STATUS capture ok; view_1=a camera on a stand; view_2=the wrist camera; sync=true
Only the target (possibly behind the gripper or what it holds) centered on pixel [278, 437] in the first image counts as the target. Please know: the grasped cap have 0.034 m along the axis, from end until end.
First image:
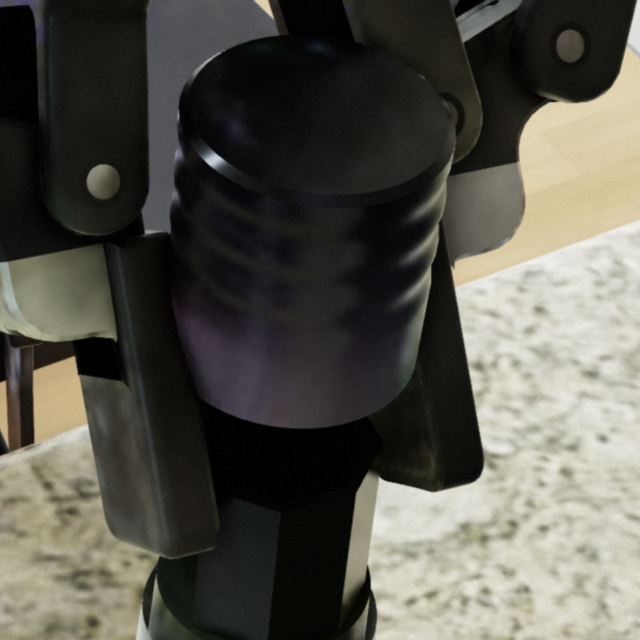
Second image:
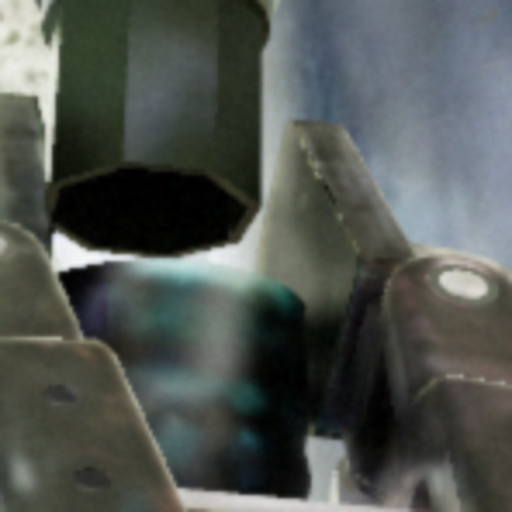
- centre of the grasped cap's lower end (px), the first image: x=288, y=339
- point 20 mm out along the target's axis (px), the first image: x=291, y=313
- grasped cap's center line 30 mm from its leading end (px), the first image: x=314, y=139
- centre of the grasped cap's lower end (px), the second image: x=160, y=314
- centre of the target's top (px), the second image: x=147, y=213
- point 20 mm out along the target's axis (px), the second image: x=141, y=376
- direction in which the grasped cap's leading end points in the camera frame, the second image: [0.08, -0.92, 0.39]
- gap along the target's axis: 13.4 mm
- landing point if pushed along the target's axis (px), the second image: x=163, y=205
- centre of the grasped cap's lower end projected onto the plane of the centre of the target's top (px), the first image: x=280, y=421
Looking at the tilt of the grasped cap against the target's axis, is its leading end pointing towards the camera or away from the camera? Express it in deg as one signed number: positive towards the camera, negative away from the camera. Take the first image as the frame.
0
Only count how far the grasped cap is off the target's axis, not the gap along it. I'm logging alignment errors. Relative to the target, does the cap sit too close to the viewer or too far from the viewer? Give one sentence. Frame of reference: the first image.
It sits too far from the viewer.
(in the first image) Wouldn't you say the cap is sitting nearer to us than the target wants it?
No
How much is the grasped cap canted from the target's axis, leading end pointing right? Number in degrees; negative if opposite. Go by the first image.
-1
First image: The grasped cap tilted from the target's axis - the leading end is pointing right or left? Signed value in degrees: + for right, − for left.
-1
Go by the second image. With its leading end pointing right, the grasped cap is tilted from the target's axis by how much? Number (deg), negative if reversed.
-1
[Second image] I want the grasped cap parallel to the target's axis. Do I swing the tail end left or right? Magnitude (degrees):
left, 1 degree
